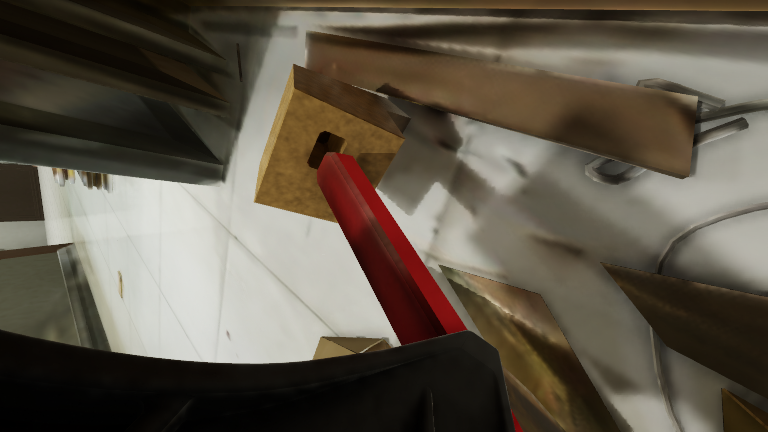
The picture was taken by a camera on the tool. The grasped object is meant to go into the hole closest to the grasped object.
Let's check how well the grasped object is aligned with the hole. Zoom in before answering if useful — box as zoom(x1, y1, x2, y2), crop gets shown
zoom(250, 100, 430, 280)
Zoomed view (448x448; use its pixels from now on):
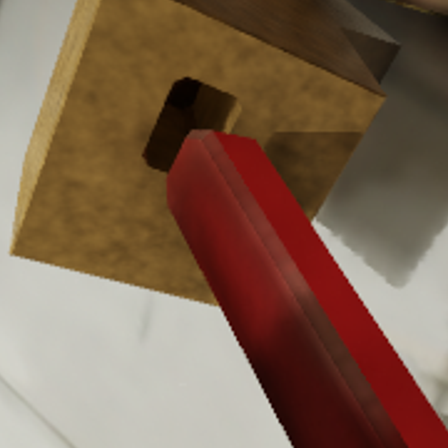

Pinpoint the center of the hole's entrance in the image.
(191, 132)

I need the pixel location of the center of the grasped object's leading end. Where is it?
(202, 157)

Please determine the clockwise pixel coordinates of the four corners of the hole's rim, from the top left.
(177, 72), (245, 100), (204, 185), (138, 163)

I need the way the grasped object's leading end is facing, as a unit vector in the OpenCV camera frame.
[-0.46, -0.73, 0.51]

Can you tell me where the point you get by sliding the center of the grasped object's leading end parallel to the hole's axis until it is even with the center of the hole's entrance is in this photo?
(199, 143)

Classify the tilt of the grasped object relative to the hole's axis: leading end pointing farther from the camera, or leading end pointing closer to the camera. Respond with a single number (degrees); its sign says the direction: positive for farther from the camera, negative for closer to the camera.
-14

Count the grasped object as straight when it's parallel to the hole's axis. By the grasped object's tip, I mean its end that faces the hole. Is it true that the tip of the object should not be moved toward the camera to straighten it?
Yes

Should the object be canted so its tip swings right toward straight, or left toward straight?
Right

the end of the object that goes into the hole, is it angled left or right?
left

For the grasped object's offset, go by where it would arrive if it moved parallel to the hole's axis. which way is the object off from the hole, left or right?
right

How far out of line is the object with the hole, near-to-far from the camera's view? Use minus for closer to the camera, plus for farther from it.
+3 mm

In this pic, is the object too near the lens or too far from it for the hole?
Too far
